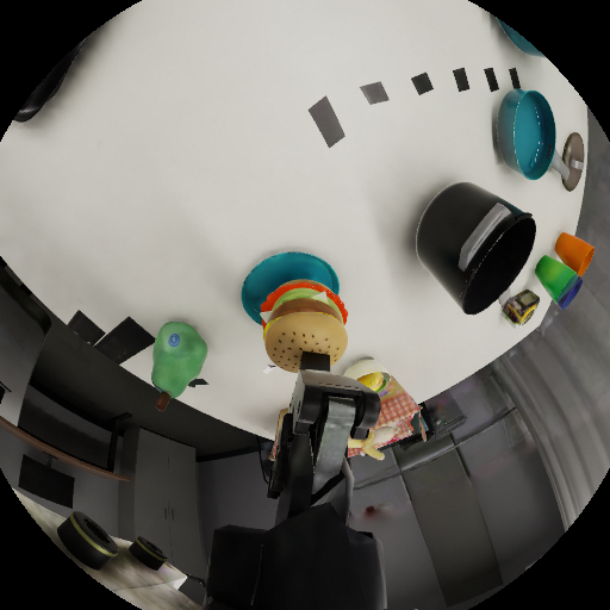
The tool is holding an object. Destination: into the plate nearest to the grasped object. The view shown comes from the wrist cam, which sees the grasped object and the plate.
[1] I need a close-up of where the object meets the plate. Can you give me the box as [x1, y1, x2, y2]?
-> [180, 200, 400, 420]
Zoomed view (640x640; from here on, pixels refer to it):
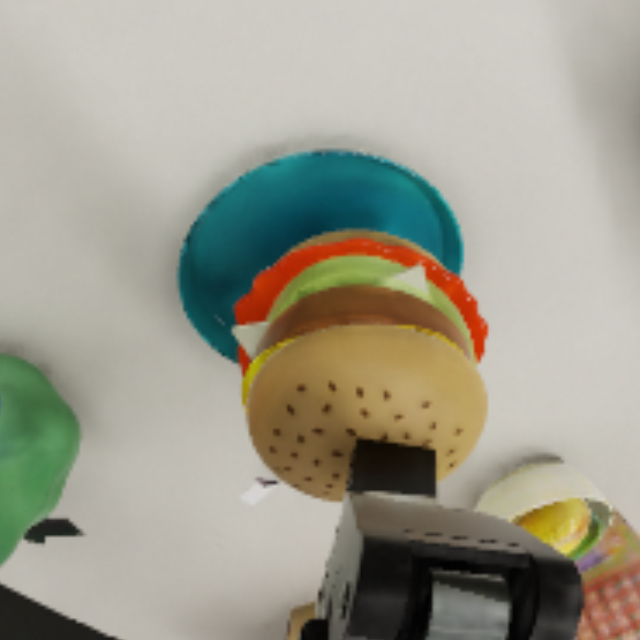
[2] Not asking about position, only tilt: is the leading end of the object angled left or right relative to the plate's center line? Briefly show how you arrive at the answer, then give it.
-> Leading end at [358, 316]
50 mm back along its center line: [363, 429]
If it were straight, that would be at [390, 434]
The difference has a component of 25.3 px left
At about 3.56 px/mm, that's 25.3 / 3.56 = 7.1 mm
Its back end leans asin(7.1 / 50) = 8° that way, so its leading end points right
=> Right
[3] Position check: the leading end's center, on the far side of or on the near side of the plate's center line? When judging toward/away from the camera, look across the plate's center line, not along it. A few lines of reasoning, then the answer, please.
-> Leading end at [358, 316], plate at [323, 280]
Gap along the axis ≈ 14.5 mm
Pushed straight in, it lands at [351, 288]
Its miss has a component of 15.1 px to the far side
Scale that way ≈ 2.2 px/mm
Offset = 15.1 / 2.2 = 6.9 mm
=> Far side
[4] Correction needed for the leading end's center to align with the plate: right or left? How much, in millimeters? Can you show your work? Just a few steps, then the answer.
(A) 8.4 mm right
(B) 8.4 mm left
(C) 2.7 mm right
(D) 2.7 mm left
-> Leading end at [358, 316], plate at [323, 280]
Gap along the axis ≈ 14.5 mm
Pushed straight in, it lands at [351, 288]
Its miss has a component of 24.3 px right
Scale that way ≈ 2.9 px/mm
Offset = 24.3 / 2.9 = 8.4 mm
=> B
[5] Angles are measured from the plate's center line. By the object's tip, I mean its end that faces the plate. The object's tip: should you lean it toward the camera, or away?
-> toward
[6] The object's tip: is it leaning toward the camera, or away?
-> away
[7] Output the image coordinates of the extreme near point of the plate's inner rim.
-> [292, 160]
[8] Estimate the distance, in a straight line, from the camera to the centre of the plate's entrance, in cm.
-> 23.6 cm
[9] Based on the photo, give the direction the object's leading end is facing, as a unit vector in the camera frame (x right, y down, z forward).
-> [-0.03, -0.61, 0.79]
